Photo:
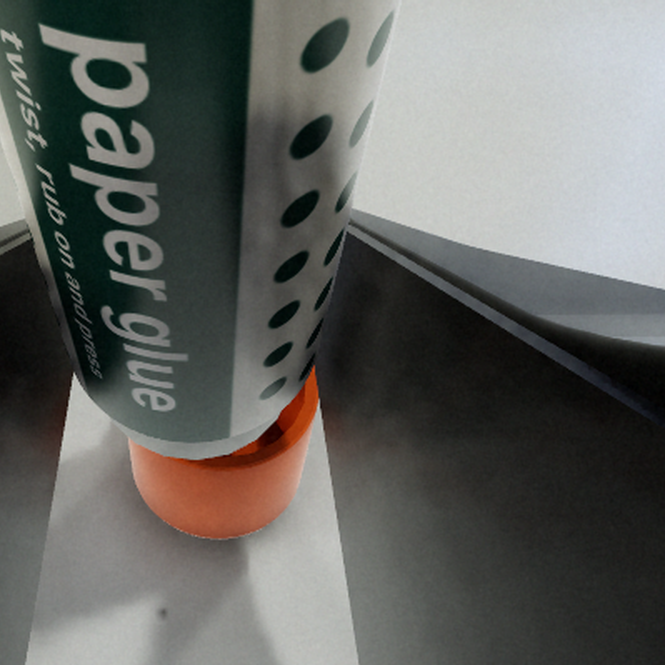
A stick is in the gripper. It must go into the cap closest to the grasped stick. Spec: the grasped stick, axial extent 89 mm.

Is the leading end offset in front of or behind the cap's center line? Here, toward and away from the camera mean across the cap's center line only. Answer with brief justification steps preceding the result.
Leading end at (192,366), cap at (219,381)
Gap along the axis ≈ 21.5 mm
Pushed straight in, it lands at (193,452)
Its miss has a component of 71.6 px toward the viewer
Scale that way ≈ 6.07 px/mm
Offset = 71.6 / 6.07 = 11.8 mm
Answer: in front
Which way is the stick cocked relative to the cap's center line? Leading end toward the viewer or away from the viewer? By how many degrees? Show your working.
If it were straight, the stick would be seen about 34° from end-on
It's seen about 26° from end-on
Its back end leans 34 - 26 = 8° toward the viewer, so its leading end points away from the viewer
Answer: away, 8°
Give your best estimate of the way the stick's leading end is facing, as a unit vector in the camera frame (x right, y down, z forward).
[0.08, 0.45, 0.89]
